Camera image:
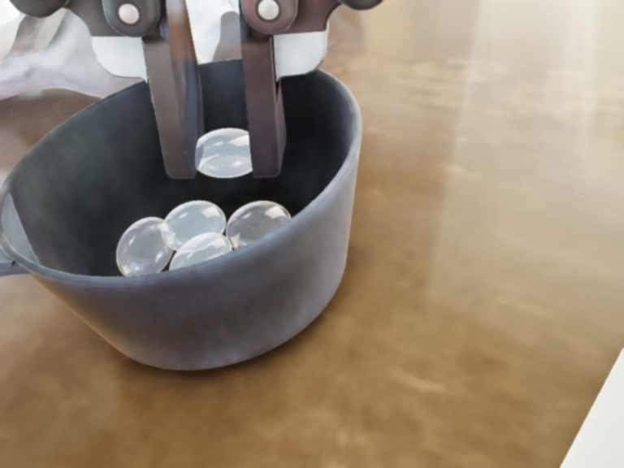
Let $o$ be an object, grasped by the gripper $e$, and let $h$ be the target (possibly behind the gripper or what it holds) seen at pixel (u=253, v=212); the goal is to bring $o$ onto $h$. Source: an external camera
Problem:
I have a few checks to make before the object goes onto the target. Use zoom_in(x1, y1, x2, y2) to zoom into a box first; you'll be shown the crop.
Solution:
zoom_in(140, 90, 300, 250)
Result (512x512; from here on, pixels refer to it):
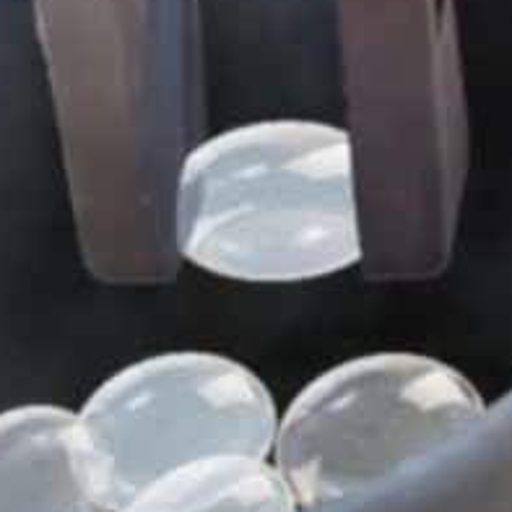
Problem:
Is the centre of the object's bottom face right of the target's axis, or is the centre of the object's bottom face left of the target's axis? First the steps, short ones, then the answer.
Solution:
Leading end at (285, 240), target at (365, 390)
Gap along the axis ≈ 17.3 mm
Pushed straight on, it lands at (337, 400)
Its miss has a component of 29.6 px left
Scale that way ≈ 11.51 px/mm
Offset = 29.6 / 11.51 = 2.6 mm
Answer: left
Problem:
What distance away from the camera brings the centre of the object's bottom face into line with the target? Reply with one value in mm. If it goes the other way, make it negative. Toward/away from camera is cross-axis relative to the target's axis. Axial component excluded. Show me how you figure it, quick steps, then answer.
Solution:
Leading end at (285, 240), target at (365, 390)
Gap along the axis ≈ 17.3 mm
Pushed straight on, it lands at (337, 400)
Its miss has a component of 1.5 px towards the camera
Scale that way ≈ 6.9 px/mm
Offset = 1.5 / 6.9 = 0.2 mm
Answer: 0.2
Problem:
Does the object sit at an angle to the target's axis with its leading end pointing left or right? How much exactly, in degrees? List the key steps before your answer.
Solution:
Leading end at (285, 240)
10 mm back along its center line: (274, 129)
If it were straight, that would be at (252, 139)
The difference has a component of 23.2 px right
At about 12.54 px/mm, that's 23.2 / 12.54 = 1.9 mm
Its upper end leans asin(1.9 / 10) = 11° that way, so its leading end points left
Answer: left, 11 deg
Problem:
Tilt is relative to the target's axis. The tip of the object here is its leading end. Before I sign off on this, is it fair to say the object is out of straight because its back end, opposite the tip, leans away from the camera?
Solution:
Yes
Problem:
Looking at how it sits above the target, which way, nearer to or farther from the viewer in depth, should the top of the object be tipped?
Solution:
Toward the viewer
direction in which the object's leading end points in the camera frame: [0.03, 0.84, 0.53]
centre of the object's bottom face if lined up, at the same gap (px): (315, 229)
